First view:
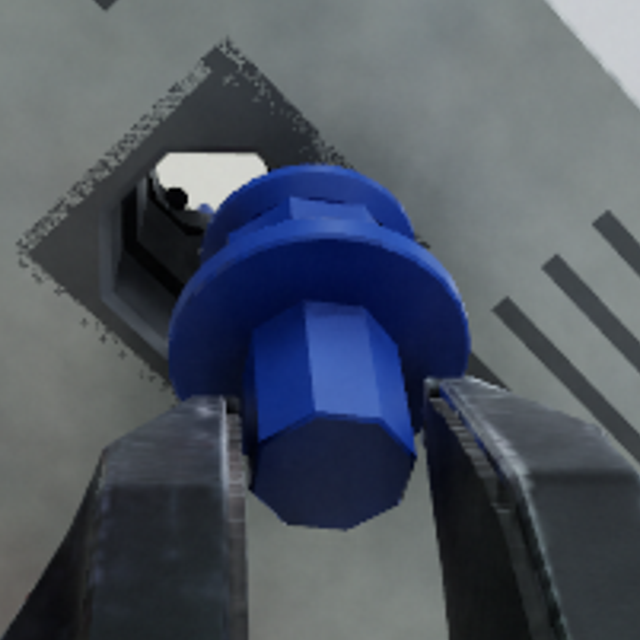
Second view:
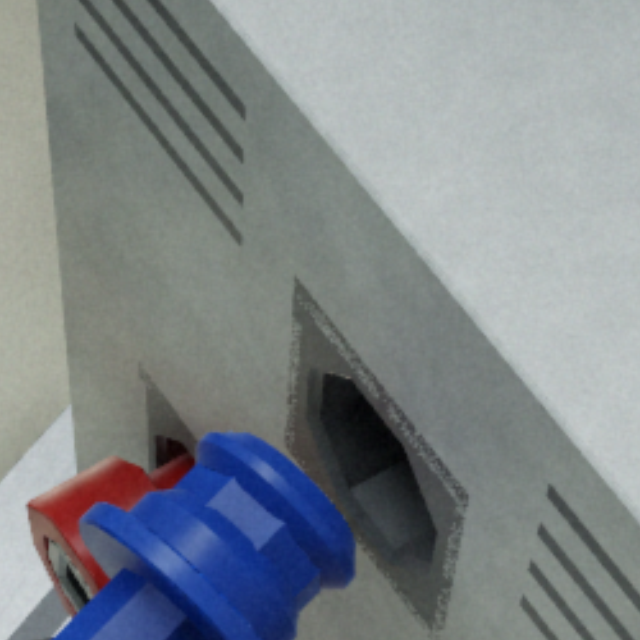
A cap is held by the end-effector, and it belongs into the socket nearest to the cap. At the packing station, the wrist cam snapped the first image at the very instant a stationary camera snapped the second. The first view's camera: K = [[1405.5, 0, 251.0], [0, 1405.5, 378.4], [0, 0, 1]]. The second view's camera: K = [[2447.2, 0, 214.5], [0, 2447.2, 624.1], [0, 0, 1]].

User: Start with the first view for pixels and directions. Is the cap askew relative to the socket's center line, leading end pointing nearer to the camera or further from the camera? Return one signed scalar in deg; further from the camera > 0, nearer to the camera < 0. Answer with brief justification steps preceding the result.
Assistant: If it were straight, the cap would be seen about 18° from end-on
It's seen about 35° from end-on
Its back end leans 35 - 18 = 17° further from the camera, so its leading end points nearer to the camera
Final answer: -17

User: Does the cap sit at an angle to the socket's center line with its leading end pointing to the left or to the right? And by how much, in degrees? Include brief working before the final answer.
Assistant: Leading end at (306, 243)
20 mm back along its center line: (323, 399)
If it were straight, that would be at (319, 331)
The difference has a component of 3.5 px to the right
At about 13.83 px/mm, that's 3.5 / 13.83 = 0.3 mm
Its back end leans asin(0.3 / 20) = 1° that way, so its leading end points to the left
Final answer: 1 deg left

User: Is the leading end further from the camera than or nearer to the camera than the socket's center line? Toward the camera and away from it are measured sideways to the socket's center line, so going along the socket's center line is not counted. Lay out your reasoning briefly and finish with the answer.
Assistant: The first view: leading end at (306, 243), socket at (211, 254)
The second view: leading end at (294, 491), socket at (371, 470)
Let g be the gap along the axis, d the offset away from the first view's camera, and s the offset to the right in the first view
s ≈ 8.4 mm
In the first view it looks -1.3 mm out along the axis: 0.32 g + 0.94 d - 0.1 s = -1.3
In the second view it looks 6.7 mm out along the axis: 0.94 g + 0.09 d - 0.32 s = 6.7
Solving: g = 10.4 mm, d = -4.0 mm
Final answer: Nearer
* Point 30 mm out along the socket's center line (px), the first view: (205, 386)
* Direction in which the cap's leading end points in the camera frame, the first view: [-0.04, -0.65, 0.76]
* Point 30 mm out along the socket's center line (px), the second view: (90, 623)
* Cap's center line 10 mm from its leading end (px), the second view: (215, 571)
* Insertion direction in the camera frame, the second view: [0.85, -0.47, 0.25]
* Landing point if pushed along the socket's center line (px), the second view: (393, 437)
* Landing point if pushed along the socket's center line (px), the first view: (300, 207)
